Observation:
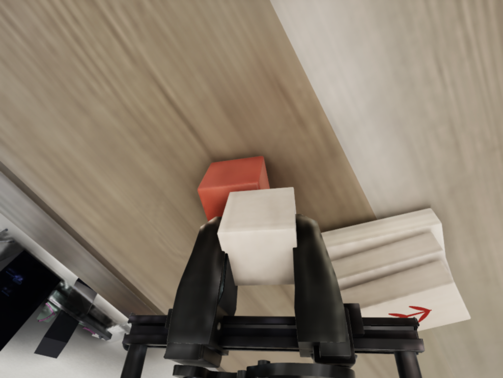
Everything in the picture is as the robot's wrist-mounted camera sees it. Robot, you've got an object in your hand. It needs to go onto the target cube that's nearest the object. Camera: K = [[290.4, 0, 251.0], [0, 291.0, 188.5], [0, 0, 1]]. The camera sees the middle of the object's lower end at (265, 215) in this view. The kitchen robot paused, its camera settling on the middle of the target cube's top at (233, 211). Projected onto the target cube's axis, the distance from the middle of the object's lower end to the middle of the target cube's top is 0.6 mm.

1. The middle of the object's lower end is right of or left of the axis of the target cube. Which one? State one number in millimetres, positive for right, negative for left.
14.7

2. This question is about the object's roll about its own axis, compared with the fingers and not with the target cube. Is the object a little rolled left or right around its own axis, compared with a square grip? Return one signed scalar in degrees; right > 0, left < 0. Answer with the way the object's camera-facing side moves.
-1.0

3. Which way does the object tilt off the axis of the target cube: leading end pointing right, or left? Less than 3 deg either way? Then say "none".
none

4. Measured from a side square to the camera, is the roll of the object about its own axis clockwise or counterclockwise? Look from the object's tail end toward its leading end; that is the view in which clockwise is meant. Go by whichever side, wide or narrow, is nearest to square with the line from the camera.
Counterclockwise

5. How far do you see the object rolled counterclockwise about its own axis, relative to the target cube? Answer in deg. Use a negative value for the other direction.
-2.6

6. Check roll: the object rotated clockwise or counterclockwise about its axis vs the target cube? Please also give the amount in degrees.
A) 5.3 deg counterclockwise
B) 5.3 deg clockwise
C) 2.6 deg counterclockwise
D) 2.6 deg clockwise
D
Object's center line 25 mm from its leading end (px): (261, 253)
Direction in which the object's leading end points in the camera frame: [0.10, -0.52, 0.85]
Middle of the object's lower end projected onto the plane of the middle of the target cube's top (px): (265, 214)
